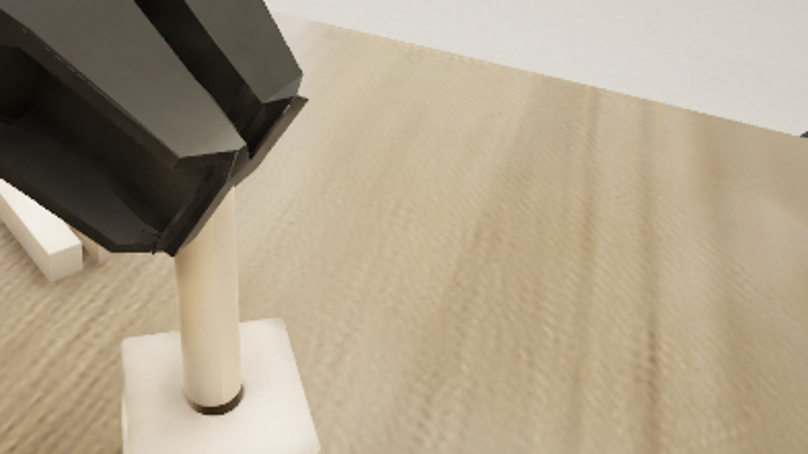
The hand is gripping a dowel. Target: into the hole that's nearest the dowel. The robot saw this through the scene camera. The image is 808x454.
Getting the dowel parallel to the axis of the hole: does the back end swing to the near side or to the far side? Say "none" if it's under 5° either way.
none
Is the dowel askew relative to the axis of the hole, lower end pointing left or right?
right
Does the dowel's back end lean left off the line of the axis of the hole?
yes
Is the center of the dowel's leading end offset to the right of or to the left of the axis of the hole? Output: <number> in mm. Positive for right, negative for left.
0
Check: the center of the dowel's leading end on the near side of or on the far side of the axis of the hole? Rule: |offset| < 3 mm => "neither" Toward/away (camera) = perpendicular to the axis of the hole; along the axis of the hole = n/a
neither
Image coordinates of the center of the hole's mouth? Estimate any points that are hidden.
(214, 390)
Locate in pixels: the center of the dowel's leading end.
(213, 385)
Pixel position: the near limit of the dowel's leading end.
(212, 408)
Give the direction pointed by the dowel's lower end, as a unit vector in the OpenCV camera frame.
[-0.03, 0.89, 0.45]
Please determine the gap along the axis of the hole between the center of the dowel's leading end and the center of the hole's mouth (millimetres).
2 mm
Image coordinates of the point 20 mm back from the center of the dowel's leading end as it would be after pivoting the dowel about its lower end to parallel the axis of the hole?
(218, 293)
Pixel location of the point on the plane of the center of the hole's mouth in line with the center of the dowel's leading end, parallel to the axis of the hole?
(212, 392)
